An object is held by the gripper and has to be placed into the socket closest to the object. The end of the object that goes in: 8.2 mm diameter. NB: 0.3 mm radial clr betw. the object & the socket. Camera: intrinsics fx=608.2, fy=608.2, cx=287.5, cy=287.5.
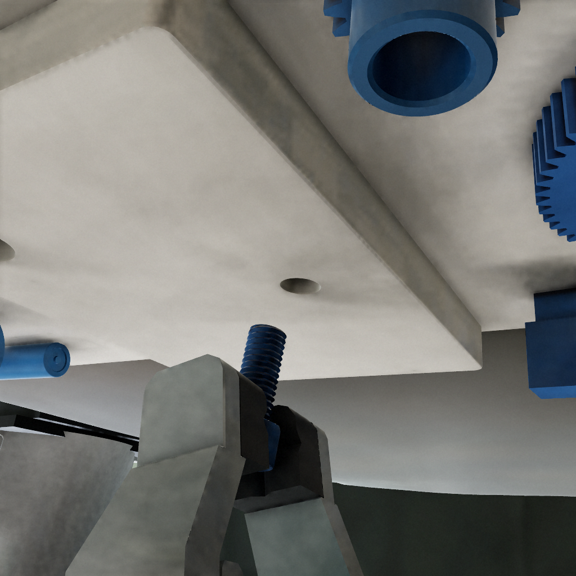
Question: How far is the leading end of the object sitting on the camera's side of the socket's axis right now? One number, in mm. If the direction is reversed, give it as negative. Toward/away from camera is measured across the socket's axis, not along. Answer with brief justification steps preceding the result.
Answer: Leading end at (268, 331), socket at (300, 287)
Gap along the axis ≈ 12.9 mm
Pushed straight in, it lands at (274, 276)
Its miss has a component of 7.9 px nearer to the camera
Scale that way ≈ 1.73 px/mm
Offset = 7.9 / 1.73 = 4.6 mm
Answer: 4.6
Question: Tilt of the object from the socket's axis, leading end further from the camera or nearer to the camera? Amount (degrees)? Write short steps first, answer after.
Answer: Leading end at (268, 331)
10 mm back along its center line: (259, 375)
If it were straight, that would be at (263, 377)
The difference has a component of 1.2 px nearer to the camera
At about 1.18 px/mm, that's 1.2 / 1.18 = 1.0 mm
Its tail end leans asin(1.0 / 10) = 6° that way, so its leading end points further from the camera
Answer: Further, 6°
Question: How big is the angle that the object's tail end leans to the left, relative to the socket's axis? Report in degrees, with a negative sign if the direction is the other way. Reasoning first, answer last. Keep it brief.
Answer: Leading end at (268, 331)
10 mm back along its center line: (259, 375)
If it were straight, that would be at (263, 377)
The difference has a component of 4.2 px to the left
At about 4.83 px/mm, that's 4.2 / 4.83 = 0.9 mm
Its tail end leans asin(0.9 / 10) = 5° that way, so its leading end points to the right
Answer: 5
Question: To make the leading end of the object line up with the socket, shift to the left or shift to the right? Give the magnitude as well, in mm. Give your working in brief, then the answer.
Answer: Leading end at (268, 331), socket at (300, 287)
Gap along the axis ≈ 12.9 mm
Pushed straight in, it lands at (274, 276)
Its miss has a component of 27.0 px to the left
Scale that way ≈ 4.43 px/mm
Offset = 27.0 / 4.43 = 6.1 mm
Answer: Right, 6.1 mm
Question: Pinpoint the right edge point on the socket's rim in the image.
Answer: (320, 289)
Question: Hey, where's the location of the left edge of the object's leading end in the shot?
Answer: (249, 328)
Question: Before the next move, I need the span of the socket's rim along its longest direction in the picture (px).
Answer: 40 px
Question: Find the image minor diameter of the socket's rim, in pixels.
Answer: 15 px
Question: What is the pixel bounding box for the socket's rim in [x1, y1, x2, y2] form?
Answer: [280, 279, 319, 294]
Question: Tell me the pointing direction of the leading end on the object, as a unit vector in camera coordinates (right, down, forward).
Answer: [0.17, -0.86, 0.47]
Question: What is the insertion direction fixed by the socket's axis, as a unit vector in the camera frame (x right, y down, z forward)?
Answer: [0.09, -0.92, 0.38]
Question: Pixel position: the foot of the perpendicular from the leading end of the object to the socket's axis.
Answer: (295, 340)
